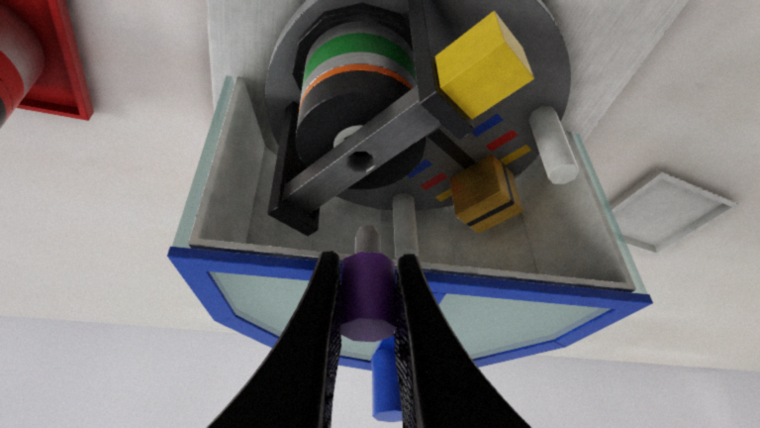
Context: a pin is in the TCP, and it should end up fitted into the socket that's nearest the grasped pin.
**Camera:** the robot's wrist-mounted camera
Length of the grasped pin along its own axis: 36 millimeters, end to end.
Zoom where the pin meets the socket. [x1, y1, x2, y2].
[240, 120, 460, 340]
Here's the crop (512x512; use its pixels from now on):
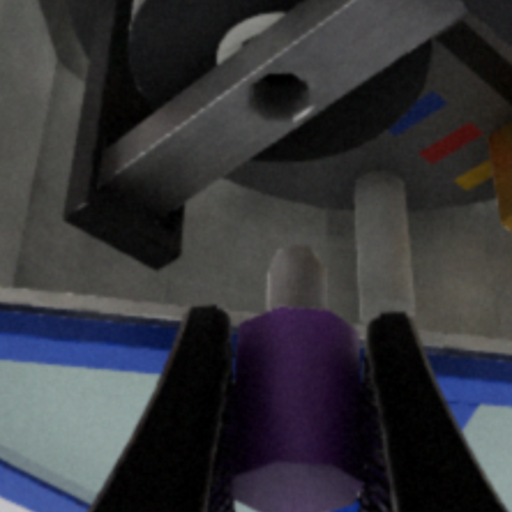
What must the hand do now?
Move the pin 3 mm to the left and 2 mm away from the viewer. Then slide it straight in.
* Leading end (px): (296, 255)
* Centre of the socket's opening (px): (280, 98)
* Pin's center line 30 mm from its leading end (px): (296, 446)
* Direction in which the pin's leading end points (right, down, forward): [-0.01, -0.79, 0.61]
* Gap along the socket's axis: 34 mm
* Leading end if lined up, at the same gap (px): (279, 264)
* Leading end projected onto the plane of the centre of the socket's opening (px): (296, 88)
